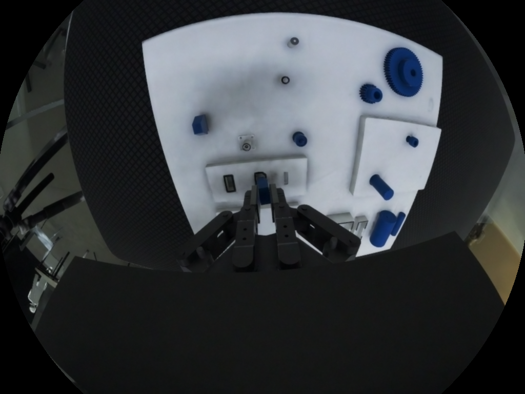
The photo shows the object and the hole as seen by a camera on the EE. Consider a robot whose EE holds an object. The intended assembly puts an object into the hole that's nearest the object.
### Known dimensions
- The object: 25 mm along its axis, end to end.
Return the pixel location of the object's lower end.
(263, 183)
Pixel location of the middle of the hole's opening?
(260, 180)
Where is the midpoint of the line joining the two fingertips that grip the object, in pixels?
(264, 195)
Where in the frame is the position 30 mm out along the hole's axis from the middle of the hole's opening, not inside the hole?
(261, 195)
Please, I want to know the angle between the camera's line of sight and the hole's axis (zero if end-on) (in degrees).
30
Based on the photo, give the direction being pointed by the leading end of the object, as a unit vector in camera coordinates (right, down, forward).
[-0.03, -0.58, 0.81]
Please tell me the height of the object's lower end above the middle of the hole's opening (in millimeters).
6.1
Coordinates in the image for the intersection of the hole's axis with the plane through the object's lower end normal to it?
(261, 183)
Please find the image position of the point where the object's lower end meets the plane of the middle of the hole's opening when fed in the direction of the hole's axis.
(263, 180)
